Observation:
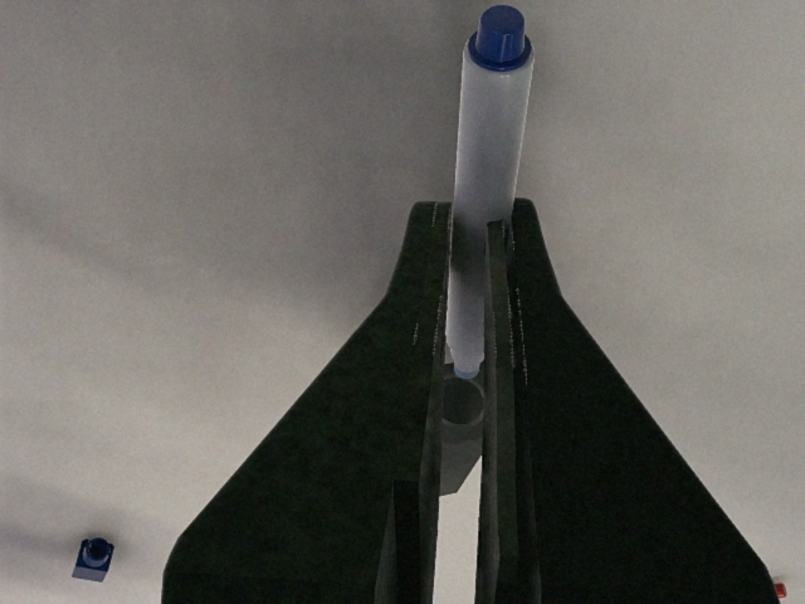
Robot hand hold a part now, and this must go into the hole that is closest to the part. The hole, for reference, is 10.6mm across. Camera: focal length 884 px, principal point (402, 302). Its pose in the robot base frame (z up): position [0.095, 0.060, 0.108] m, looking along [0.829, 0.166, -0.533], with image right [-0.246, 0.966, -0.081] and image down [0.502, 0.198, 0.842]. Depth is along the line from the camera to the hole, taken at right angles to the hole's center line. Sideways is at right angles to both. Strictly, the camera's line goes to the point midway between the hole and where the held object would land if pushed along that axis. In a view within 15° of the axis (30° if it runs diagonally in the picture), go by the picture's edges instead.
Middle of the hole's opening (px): (458, 400)
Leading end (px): (465, 377)
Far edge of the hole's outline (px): (468, 380)
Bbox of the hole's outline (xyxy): [433, 377, 483, 424]
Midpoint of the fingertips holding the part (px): (476, 273)
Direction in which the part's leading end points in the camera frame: [0.01, 0.55, 0.83]
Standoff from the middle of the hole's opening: 4 mm
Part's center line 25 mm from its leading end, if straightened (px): (496, 316)
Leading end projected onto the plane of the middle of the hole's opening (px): (461, 385)
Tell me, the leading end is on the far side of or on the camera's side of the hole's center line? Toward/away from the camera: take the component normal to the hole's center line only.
Far side
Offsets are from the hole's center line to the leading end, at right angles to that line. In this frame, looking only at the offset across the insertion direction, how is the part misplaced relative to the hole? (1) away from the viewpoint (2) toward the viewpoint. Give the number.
1
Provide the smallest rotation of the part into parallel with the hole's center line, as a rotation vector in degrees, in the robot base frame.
[0, 1, -10]
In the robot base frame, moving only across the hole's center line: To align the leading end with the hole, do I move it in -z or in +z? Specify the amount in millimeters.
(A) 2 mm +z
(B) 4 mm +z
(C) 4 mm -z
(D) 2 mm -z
B
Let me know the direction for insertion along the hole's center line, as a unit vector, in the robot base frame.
[1.00, 0.08, 0.00]
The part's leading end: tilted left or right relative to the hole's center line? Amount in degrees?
10.0 degrees right
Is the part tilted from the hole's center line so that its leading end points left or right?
Right
